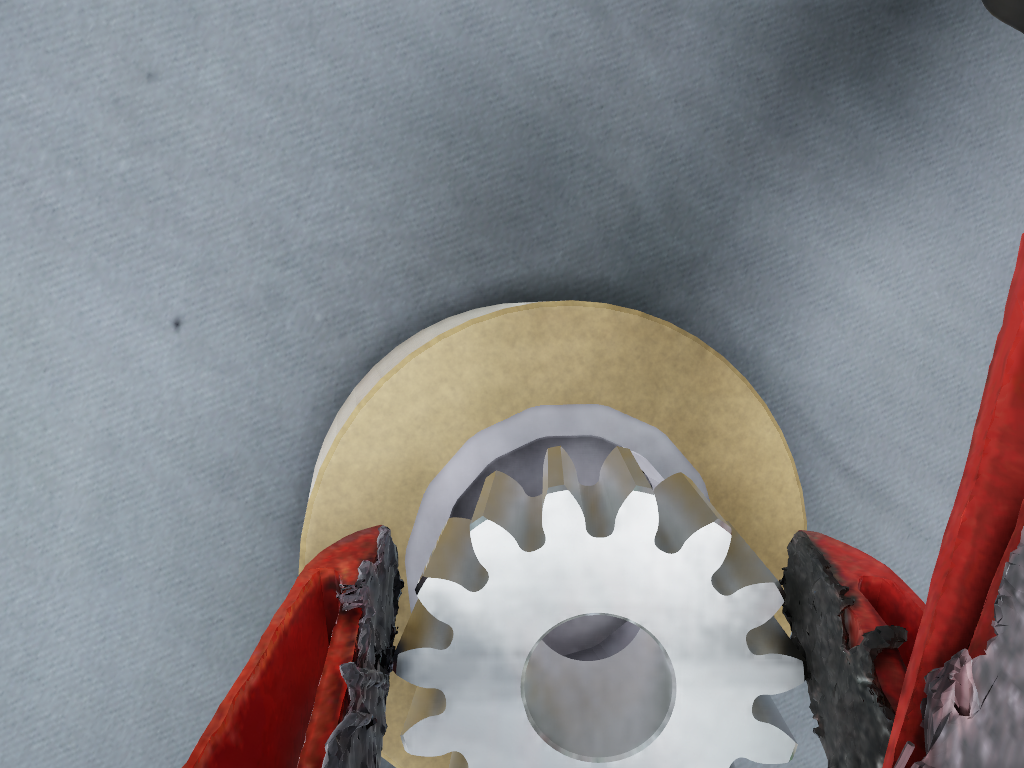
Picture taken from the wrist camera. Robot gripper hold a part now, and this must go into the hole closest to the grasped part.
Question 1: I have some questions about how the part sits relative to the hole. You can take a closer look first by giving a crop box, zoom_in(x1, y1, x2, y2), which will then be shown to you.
zoom_in(220, 160, 820, 760)
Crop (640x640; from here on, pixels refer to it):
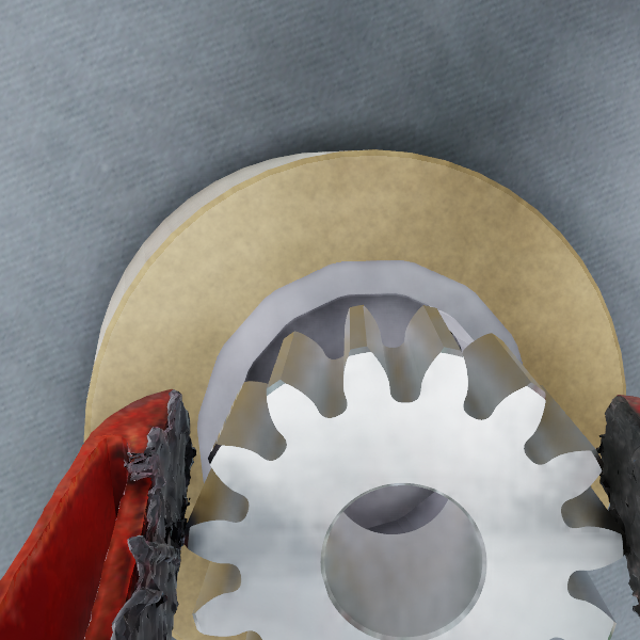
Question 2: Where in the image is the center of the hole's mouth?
(371, 430)
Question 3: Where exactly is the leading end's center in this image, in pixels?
(391, 473)
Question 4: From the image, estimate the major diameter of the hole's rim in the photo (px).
279 px
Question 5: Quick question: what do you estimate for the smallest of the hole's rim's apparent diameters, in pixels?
261 px
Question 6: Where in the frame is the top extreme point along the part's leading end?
(392, 301)
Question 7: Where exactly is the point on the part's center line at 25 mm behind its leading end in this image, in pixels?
(403, 561)
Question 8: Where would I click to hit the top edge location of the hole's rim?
(372, 292)
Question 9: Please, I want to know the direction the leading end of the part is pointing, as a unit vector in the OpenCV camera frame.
[0.04, -0.09, 1.00]
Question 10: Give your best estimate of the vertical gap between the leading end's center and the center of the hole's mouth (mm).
29.1 mm
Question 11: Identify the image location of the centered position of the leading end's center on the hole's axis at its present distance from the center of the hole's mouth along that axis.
(429, 496)
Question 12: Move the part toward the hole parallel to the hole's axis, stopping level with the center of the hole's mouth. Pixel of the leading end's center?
(340, 411)
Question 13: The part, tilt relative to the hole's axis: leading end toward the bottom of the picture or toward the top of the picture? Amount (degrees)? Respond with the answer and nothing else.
0°
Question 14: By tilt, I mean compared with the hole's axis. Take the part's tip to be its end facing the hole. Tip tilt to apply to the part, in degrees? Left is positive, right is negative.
+13°
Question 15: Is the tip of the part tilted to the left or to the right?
The tip is tilted to the right.
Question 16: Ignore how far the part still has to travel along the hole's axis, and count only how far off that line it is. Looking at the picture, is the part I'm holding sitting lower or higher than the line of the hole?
higher
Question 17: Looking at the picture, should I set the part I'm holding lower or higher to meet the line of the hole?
lower
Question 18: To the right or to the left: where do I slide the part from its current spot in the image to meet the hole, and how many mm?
To the right, 4.9 mm
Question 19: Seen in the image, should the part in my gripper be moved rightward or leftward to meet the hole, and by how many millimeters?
Rightward, 4.9 mm
